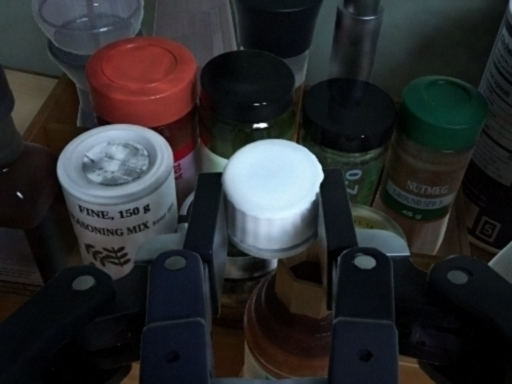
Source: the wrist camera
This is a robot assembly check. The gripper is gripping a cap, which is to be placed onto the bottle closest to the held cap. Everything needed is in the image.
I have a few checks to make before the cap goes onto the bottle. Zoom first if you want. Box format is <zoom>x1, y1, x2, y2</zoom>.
<zoom>90, 80, 380, 370</zoom>
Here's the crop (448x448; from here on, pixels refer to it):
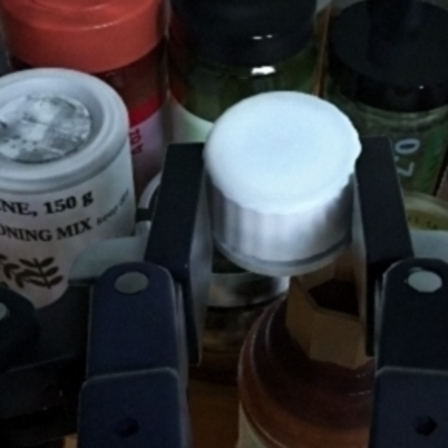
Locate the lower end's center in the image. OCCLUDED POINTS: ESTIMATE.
[283, 210]
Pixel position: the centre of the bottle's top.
[350, 271]
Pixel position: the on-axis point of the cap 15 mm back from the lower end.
[281, 161]
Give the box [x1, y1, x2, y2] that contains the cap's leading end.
[204, 149, 361, 277]
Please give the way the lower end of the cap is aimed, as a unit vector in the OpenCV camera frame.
[0.04, 0.61, 0.79]
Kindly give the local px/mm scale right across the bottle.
5.0
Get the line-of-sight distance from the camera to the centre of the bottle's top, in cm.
19.1 cm
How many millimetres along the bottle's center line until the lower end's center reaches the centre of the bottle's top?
16.5 mm
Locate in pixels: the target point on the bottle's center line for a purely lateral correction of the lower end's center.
[358, 218]
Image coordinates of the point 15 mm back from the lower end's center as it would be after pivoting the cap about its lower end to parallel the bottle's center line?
[287, 154]
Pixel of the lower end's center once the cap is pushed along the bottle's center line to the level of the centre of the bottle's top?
[279, 263]
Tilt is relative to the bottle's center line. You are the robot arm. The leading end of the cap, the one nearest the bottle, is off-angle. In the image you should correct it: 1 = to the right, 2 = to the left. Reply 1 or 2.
2
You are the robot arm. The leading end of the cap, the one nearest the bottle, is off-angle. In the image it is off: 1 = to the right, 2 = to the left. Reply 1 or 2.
1
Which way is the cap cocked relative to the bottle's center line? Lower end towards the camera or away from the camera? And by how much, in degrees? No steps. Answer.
away, 7 deg
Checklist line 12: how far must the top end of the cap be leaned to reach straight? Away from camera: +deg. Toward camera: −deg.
7°
